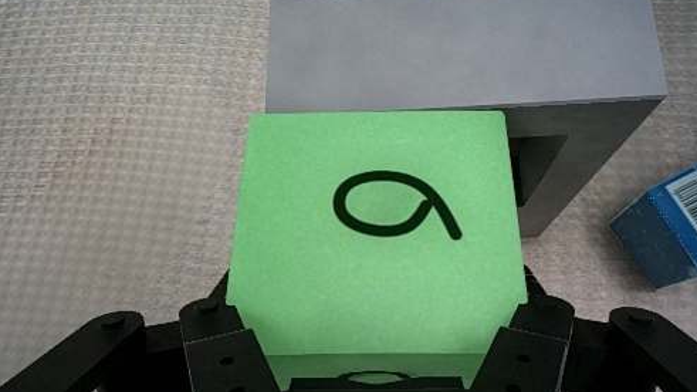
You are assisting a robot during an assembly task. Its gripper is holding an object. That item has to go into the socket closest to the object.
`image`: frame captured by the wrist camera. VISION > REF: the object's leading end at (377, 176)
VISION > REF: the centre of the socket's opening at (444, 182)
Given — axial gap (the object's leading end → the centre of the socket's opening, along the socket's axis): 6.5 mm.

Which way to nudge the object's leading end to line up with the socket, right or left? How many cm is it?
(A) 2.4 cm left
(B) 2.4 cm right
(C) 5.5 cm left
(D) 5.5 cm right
B
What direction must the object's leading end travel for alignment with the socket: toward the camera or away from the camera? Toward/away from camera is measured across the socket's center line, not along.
Away
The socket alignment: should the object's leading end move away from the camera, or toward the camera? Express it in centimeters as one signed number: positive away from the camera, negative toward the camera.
2.6
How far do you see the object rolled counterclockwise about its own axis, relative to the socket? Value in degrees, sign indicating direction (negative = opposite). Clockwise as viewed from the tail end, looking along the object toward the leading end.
-4.6
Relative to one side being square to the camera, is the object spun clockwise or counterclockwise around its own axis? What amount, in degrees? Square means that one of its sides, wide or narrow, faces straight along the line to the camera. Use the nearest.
Counterclockwise, 0.9°
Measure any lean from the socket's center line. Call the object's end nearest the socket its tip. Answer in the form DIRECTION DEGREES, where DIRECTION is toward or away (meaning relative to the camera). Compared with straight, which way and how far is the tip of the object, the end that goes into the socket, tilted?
away 11.1
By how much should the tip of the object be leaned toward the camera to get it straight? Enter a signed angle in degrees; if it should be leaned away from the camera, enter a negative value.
11.1°
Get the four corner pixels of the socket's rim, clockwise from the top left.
(330, 147), (570, 134), (524, 207), (359, 214)
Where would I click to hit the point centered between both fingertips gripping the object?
(378, 275)
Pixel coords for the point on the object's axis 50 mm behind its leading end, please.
(377, 319)
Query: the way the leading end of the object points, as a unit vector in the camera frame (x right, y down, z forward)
[0.00, -0.90, 0.43]
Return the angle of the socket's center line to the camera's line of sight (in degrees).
69.4°
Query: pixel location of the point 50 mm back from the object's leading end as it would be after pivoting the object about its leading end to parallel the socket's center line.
(380, 325)
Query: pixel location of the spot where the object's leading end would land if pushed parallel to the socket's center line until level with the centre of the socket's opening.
(377, 158)
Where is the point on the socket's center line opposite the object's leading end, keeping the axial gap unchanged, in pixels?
(445, 198)
